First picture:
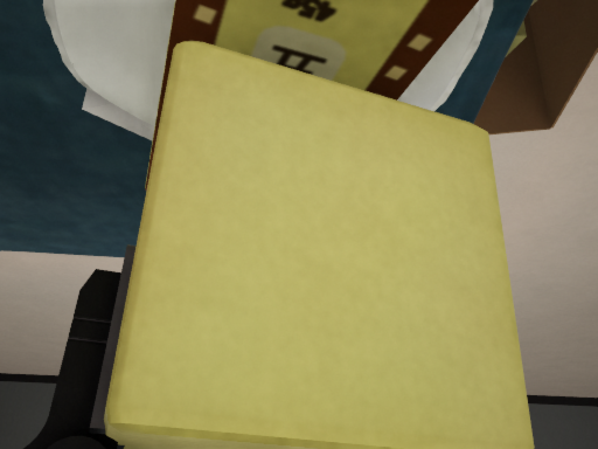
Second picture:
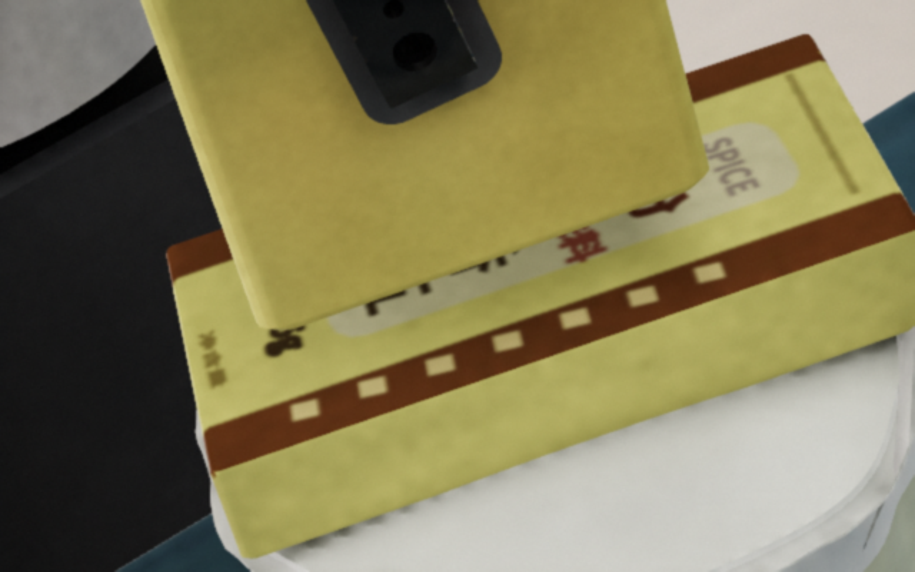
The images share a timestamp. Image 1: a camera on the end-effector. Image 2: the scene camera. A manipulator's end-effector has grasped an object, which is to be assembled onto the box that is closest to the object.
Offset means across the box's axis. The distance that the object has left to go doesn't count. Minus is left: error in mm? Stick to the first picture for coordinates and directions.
8.9 mm
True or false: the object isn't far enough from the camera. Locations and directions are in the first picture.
True
